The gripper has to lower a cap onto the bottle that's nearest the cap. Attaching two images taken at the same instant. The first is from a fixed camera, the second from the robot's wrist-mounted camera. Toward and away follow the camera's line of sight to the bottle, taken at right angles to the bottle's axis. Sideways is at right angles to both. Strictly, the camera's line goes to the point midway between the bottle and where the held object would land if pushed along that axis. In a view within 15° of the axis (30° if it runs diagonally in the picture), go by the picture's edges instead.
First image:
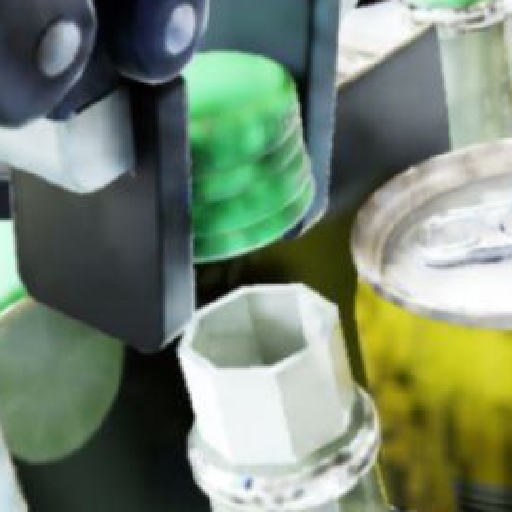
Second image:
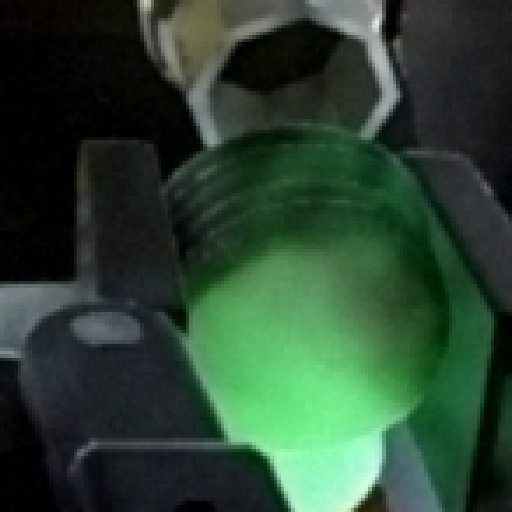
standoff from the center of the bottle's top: 13.7 mm
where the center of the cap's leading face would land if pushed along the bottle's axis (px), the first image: [235, 307]
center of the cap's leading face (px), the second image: [283, 230]

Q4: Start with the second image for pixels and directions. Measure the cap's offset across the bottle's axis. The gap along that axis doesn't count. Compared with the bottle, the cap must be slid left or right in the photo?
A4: Right
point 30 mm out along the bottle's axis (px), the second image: [360, 298]
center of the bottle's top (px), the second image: [294, 98]
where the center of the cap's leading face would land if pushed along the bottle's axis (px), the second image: [258, 145]

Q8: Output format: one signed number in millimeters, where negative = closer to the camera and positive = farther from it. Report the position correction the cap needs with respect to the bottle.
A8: -3.9
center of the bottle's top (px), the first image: [256, 327]
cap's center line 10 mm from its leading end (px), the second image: [297, 301]

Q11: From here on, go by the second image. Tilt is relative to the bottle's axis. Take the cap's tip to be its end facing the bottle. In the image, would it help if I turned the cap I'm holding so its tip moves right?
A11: No

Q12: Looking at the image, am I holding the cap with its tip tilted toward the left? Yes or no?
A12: No
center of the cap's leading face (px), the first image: [213, 217]
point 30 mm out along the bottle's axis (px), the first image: [206, 116]

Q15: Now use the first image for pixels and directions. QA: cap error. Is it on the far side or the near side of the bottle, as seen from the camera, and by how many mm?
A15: Far side, 5.8 mm

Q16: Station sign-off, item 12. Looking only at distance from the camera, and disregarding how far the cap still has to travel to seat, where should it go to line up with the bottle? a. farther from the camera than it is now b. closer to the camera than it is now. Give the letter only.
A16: b
